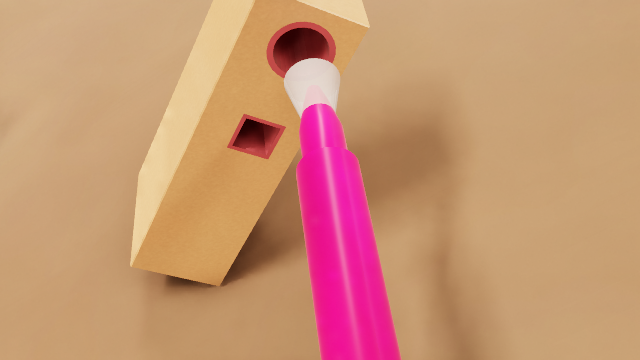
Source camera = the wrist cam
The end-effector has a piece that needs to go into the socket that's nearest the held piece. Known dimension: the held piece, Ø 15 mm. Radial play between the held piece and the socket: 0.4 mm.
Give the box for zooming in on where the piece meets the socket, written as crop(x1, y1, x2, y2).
crop(160, 0, 450, 290)
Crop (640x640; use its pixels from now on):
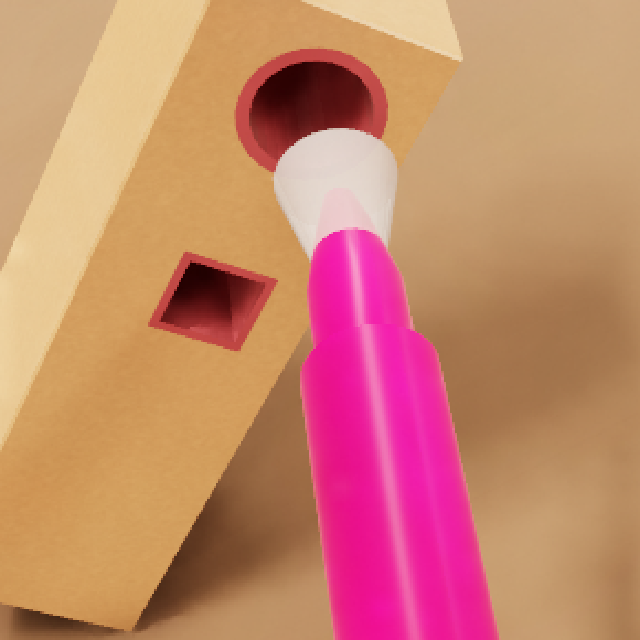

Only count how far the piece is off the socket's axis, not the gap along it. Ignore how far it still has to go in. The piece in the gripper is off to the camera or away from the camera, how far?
To the camera, 1 mm.

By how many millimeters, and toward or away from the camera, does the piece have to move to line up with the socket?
1 mm away from the camera.

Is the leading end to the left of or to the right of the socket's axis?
right

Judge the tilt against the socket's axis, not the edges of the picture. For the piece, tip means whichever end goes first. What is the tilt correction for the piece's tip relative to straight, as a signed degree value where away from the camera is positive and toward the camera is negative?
+4°

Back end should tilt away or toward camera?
toward

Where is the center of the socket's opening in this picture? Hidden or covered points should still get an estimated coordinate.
[311, 115]

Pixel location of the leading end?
[334, 169]

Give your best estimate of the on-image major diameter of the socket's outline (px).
125

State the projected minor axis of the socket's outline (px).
106

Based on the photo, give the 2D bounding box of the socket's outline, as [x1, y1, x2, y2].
[249, 60, 373, 168]

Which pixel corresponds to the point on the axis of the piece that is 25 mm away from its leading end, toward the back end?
[358, 310]

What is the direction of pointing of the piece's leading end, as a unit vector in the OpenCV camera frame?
[-0.12, -0.72, 0.69]

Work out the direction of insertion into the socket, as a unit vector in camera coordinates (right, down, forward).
[-0.11, -0.66, 0.74]

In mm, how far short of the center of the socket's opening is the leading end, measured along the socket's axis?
14 mm

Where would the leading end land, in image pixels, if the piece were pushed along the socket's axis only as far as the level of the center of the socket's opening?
[322, 107]

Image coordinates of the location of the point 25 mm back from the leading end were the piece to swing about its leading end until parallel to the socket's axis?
[357, 298]
